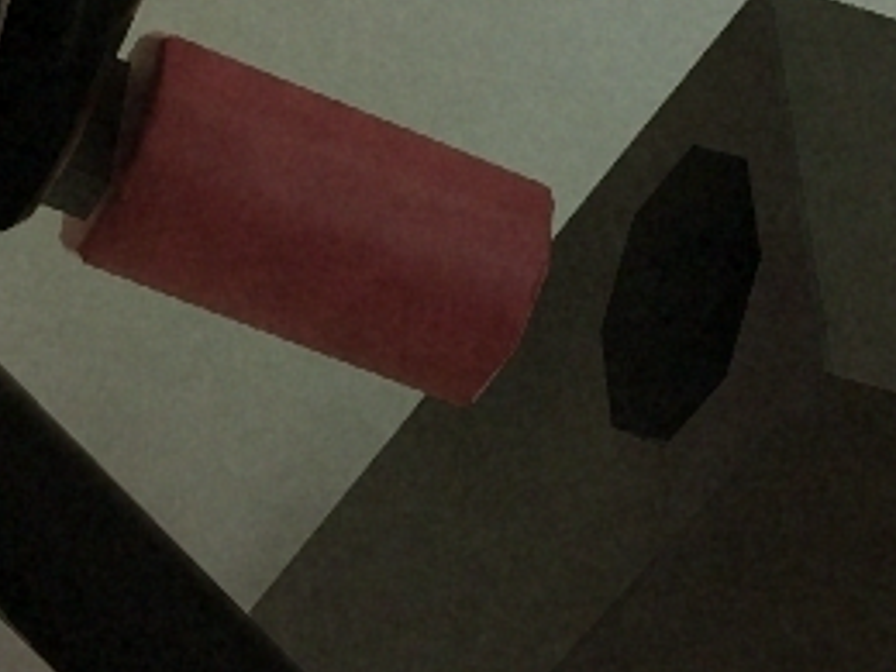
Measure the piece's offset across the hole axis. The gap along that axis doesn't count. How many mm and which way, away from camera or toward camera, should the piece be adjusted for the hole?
6 mm toward the camera.
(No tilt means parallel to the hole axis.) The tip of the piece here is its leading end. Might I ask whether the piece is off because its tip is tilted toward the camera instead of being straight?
Yes
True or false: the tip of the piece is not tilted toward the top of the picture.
True
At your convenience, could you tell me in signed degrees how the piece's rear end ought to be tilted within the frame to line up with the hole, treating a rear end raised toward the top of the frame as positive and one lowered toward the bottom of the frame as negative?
-6°
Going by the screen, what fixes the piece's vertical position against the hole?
Bring it higher
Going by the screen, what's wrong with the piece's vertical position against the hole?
It's low
